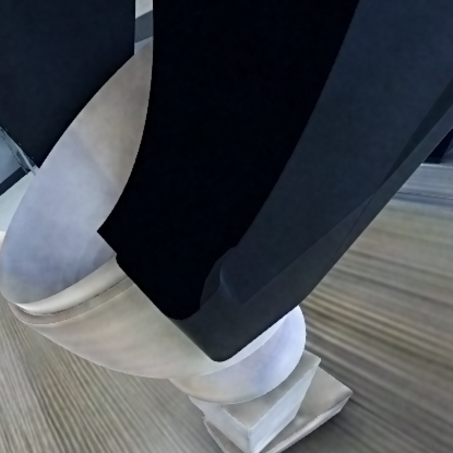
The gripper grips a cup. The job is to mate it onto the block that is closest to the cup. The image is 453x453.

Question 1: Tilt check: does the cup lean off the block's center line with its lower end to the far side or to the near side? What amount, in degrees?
7° to the far side

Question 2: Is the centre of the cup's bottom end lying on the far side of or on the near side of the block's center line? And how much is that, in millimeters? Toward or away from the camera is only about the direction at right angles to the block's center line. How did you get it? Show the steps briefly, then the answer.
Lower end at (222, 339), block at (240, 364)
Gap along the axis ≈ 6.4 mm
Pushed straight on, it lands at (224, 350)
Its miss has a component of 15.4 px to the far side
Scale that way ≈ 2.72 px/mm
Offset = 15.4 / 2.72 = 5.7 mm
Final answer: 5.7 mm to the far side

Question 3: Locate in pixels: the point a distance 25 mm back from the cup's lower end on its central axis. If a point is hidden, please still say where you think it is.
(191, 296)

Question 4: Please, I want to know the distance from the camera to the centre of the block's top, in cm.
8.4 cm

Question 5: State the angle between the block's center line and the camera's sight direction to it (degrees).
28

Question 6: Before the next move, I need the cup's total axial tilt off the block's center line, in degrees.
14
